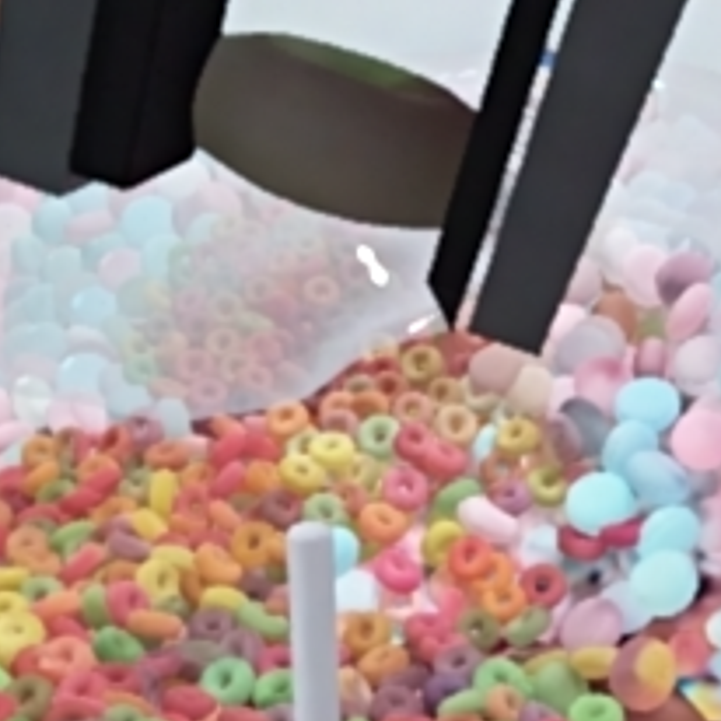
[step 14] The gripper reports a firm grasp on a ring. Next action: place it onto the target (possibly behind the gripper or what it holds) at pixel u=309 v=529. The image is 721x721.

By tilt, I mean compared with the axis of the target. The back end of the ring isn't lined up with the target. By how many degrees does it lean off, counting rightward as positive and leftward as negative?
+17°

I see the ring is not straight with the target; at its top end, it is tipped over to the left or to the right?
It is tipped to the right.

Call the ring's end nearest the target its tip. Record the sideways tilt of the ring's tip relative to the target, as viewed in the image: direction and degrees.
Left, 17°

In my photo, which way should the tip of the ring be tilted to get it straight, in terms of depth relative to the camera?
Toward the camera

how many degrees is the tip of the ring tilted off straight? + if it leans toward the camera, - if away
-5°

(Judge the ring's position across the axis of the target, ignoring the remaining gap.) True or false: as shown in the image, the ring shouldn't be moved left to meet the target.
False

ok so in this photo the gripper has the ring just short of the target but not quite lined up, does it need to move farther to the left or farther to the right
farther to the left

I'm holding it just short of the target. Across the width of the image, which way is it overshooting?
To the right.
